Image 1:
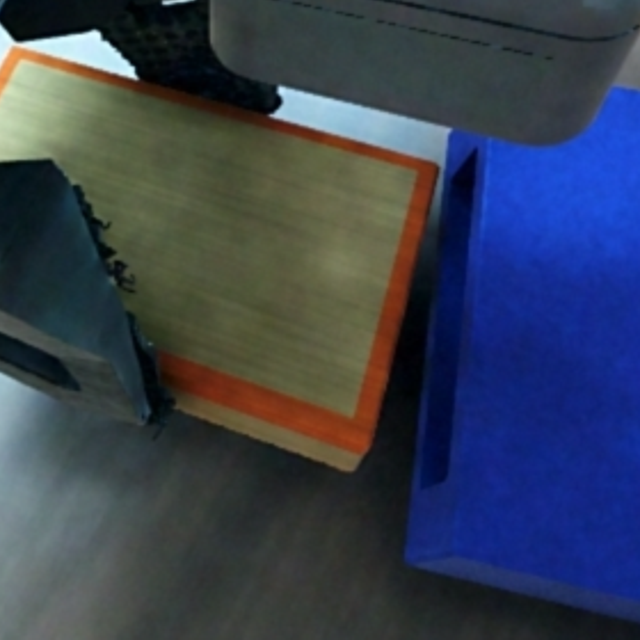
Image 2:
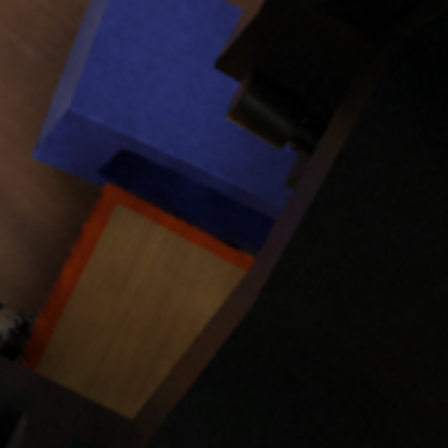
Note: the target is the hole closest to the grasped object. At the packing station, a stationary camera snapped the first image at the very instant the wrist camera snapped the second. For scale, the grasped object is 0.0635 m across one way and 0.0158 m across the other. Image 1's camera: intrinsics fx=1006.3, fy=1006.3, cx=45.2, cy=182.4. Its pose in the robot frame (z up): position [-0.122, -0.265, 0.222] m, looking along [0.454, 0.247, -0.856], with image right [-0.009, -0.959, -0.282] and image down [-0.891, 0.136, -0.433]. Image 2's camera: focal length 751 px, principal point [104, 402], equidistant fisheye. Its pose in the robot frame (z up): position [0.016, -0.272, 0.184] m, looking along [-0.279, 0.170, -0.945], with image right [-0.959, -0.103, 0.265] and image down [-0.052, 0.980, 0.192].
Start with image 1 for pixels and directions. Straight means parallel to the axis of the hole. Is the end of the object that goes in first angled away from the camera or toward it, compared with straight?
toward
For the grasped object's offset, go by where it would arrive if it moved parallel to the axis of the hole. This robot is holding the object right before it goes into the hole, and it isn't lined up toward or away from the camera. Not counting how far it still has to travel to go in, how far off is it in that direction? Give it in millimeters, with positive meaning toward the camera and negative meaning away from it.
-1.8 mm
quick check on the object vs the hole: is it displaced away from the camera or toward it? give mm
away from the camera, 1.8 mm
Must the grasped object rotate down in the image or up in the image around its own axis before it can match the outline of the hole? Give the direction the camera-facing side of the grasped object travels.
down
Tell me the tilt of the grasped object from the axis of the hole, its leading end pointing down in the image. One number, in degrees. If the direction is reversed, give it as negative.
6.0
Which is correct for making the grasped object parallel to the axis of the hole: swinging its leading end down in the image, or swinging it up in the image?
up
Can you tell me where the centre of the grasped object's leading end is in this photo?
[400, 311]
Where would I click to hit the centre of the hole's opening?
[449, 313]
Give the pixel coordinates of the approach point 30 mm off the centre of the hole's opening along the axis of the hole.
[290, 280]
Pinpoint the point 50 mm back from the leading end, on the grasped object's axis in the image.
[154, 232]
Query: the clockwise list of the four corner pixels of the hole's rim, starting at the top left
[478, 143], [447, 479], [419, 491], [450, 178]
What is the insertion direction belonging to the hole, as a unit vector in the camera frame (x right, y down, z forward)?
[0.97, 0.20, -0.15]
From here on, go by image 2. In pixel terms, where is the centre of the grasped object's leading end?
[225, 254]
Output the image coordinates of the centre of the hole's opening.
[234, 218]
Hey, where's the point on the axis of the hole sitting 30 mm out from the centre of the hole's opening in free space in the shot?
[203, 340]
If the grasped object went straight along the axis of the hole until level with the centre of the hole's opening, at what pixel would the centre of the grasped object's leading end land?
[233, 221]
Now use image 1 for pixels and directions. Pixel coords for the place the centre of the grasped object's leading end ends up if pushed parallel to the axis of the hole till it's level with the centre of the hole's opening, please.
[445, 321]
